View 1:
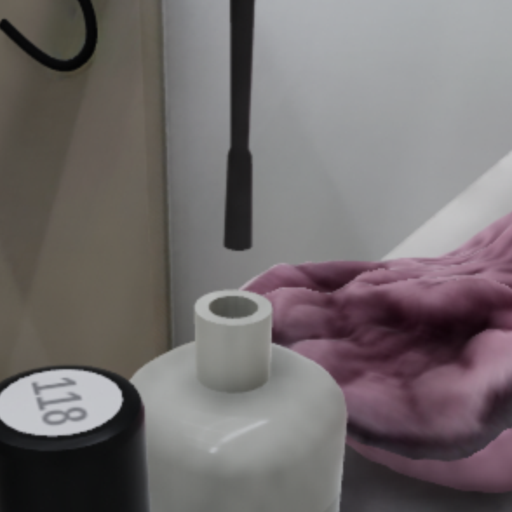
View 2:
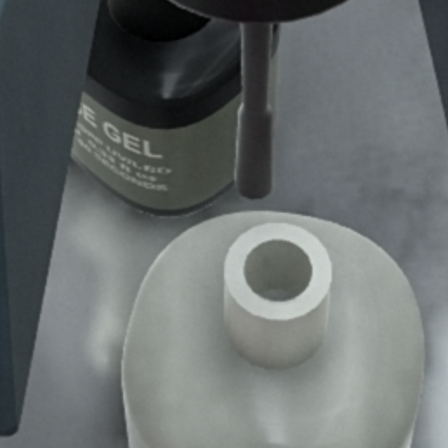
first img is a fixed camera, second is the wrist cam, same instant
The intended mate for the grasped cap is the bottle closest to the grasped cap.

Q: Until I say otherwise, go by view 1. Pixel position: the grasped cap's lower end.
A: (238, 244)
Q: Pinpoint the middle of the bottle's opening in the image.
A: (233, 307)
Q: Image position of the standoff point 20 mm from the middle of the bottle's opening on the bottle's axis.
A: (234, 169)
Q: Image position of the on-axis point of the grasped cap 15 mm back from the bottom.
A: (240, 131)
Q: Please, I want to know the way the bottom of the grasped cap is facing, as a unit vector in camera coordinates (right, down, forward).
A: [-0.03, 0.81, 0.59]
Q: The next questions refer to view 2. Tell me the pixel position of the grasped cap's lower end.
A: (254, 182)
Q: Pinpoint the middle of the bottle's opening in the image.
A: (278, 270)
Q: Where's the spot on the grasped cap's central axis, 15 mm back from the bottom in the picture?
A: (255, 92)
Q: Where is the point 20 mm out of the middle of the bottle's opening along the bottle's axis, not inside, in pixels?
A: (283, 160)
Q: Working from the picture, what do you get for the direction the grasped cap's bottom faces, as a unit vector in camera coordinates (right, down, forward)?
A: [0.00, 0.70, 0.71]
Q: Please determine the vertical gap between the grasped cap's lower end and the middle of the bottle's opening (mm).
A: 11.2
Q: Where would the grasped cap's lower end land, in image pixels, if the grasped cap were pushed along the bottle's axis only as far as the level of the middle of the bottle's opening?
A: (253, 241)
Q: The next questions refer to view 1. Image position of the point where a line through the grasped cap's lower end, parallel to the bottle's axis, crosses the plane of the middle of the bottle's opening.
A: (237, 320)
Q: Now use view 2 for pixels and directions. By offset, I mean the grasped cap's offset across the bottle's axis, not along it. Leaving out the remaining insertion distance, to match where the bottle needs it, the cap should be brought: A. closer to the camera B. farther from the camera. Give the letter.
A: A
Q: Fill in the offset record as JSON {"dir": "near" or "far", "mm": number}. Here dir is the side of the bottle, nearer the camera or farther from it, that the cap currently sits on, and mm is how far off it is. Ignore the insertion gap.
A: {"dir": "far", "mm": 3.2}
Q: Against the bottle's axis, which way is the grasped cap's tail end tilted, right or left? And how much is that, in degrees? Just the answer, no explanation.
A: 0°
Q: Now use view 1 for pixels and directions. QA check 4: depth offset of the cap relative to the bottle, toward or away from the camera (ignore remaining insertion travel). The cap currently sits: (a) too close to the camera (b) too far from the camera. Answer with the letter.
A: a
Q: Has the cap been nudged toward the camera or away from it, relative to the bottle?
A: Toward it
